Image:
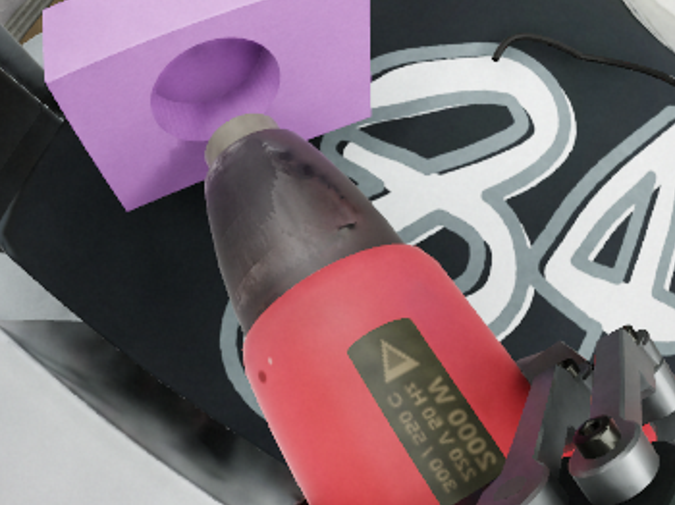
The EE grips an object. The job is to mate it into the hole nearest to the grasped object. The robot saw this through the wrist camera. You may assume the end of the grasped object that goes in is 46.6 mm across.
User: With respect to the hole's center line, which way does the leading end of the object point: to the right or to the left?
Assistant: left

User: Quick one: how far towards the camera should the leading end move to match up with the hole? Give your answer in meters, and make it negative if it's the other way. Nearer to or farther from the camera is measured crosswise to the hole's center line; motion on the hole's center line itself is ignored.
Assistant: +0.017

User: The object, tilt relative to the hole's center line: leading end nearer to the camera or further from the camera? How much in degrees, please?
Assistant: further, 1°

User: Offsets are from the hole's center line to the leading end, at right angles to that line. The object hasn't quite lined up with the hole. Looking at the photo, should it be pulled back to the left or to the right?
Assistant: It should be pulled back to the left.

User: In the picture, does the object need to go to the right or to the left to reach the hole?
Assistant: It needs to go to the left.
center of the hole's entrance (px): (216, 92)
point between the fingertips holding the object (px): (420, 428)
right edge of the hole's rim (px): (279, 67)
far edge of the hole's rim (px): (233, 133)
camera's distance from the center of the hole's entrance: 22.7 cm
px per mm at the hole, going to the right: 2.6
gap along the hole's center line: 0.014 m
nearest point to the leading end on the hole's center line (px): (226, 117)
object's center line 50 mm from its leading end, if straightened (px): (284, 244)
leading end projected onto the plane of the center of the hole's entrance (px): (231, 118)
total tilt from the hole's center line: 5°
